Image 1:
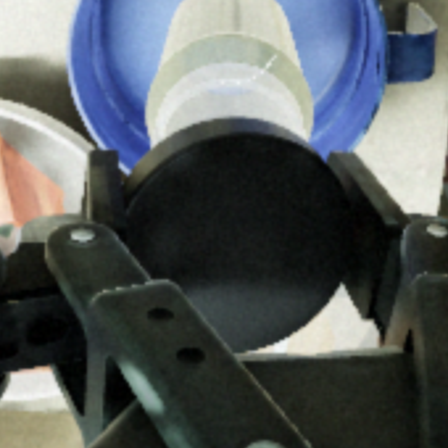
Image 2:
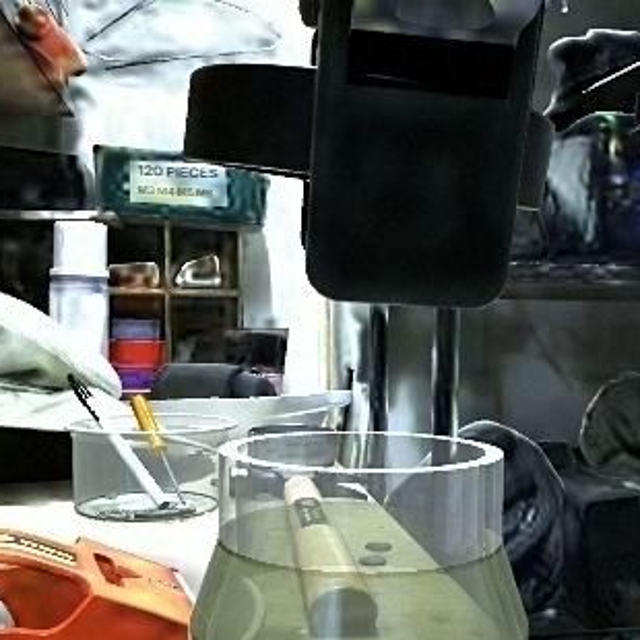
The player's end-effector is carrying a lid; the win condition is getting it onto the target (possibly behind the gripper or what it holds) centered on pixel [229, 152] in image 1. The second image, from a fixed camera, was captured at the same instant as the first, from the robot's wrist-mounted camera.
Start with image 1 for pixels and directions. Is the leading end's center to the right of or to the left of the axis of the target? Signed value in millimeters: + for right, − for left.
0.0

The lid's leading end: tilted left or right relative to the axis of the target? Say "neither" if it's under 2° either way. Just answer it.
left

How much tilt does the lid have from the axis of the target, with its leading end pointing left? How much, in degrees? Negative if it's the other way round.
+10.8

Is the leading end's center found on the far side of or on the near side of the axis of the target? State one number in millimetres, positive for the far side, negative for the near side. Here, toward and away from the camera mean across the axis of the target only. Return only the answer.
+0.4

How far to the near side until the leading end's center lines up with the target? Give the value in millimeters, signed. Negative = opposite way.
+0.4
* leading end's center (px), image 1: (227, 229)
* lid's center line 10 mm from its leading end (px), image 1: (236, 250)
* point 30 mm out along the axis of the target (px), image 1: (228, 210)
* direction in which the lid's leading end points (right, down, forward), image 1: [0.04, -0.31, 0.95]
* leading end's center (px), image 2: (361, 185)
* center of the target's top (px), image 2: (361, 448)
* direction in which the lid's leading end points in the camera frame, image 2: [-0.14, 0.97, 0.21]
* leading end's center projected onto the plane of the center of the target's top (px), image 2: (358, 448)
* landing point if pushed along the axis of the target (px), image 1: (229, 153)

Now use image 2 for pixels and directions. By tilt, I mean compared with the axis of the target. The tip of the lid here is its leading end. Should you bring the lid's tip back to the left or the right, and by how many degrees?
The right, 7.4°
